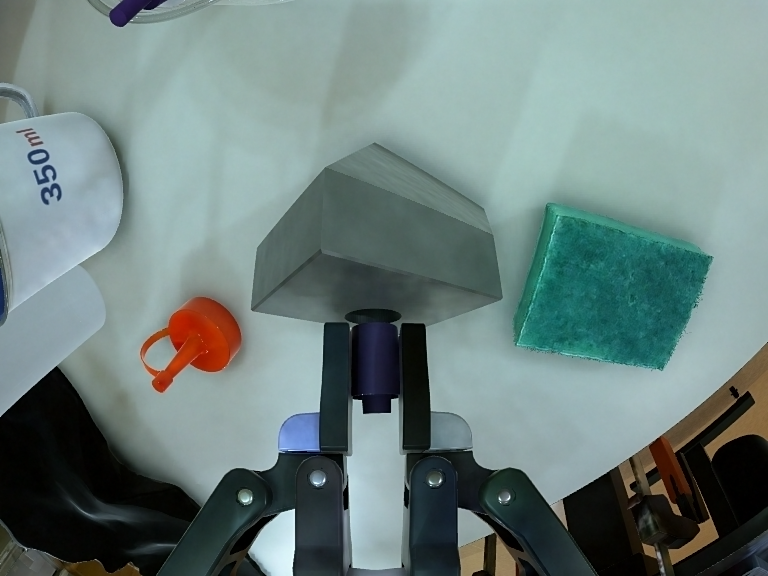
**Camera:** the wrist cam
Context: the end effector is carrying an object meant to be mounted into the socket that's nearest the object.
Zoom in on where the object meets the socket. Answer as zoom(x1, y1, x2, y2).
zoom(300, 260, 480, 440)
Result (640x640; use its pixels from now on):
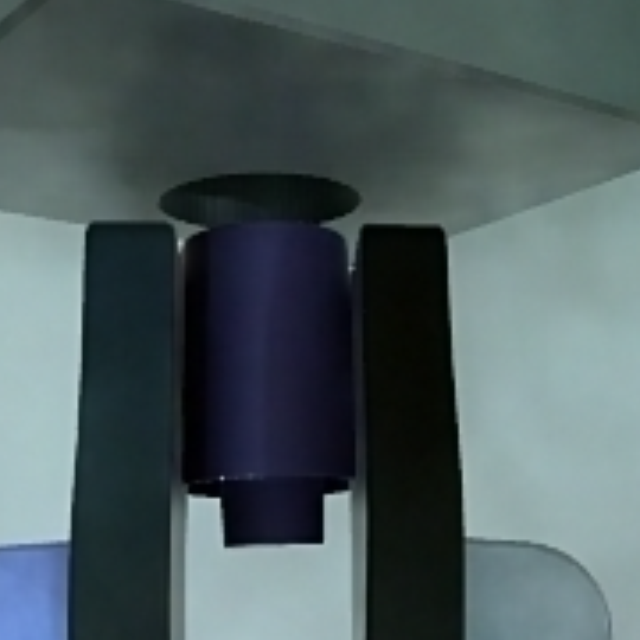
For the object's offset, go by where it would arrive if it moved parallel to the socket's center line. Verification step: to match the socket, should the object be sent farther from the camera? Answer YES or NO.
NO
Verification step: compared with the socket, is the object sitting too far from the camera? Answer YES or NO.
YES
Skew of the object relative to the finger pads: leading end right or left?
left
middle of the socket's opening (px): (259, 203)
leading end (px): (264, 243)
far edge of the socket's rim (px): (260, 230)
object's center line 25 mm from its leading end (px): (272, 511)
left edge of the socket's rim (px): (158, 205)
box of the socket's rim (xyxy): [157, 172, 360, 230]
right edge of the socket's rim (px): (361, 201)
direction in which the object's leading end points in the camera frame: [-0.04, -0.93, 0.37]
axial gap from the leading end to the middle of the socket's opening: 3.2 mm
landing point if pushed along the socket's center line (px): (263, 210)
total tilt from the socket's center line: 1 deg
